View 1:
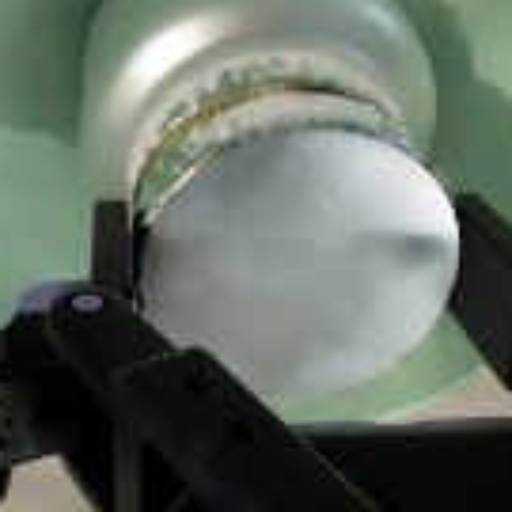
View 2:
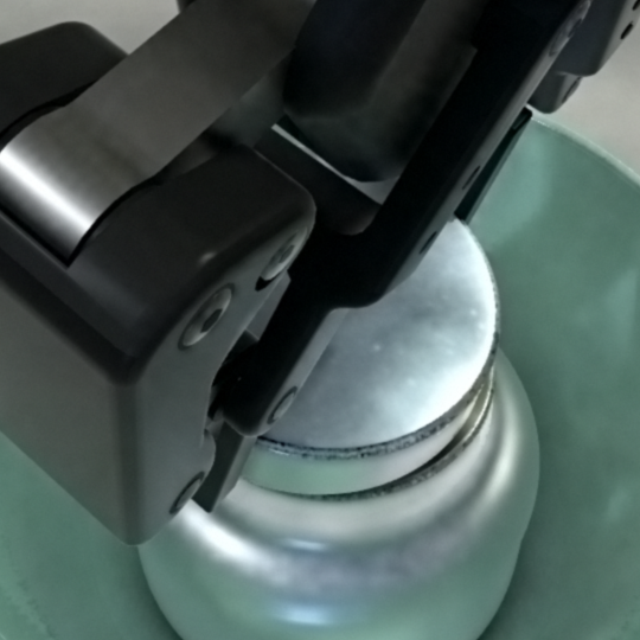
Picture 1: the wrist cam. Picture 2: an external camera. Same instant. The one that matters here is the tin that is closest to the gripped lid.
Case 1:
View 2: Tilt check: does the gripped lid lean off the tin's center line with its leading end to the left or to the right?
left
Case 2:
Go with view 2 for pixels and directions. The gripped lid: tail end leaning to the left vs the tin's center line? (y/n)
no
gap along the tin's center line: 5.5 mm
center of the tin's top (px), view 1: x=277, y=203
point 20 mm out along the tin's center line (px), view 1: x=295, y=269
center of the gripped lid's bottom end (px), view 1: x=287, y=238
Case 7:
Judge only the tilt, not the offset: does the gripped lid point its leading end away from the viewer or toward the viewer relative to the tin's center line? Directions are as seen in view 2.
away
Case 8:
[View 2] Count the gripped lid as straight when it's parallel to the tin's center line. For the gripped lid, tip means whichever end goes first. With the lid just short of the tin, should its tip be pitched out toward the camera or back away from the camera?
Out toward the camera
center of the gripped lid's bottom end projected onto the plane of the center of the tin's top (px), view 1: x=282, y=221
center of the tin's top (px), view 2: x=332, y=352
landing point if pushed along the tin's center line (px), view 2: x=307, y=344
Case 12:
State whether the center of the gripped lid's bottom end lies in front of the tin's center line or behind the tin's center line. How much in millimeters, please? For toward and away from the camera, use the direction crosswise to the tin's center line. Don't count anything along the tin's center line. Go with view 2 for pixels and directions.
1.5 mm behind
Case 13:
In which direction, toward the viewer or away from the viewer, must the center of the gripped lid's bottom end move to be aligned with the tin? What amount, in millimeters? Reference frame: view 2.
1.5 mm toward
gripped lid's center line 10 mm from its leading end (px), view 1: x=296, y=265
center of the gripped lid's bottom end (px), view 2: x=307, y=326
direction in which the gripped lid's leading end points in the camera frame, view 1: [-0.05, -0.45, 0.89]
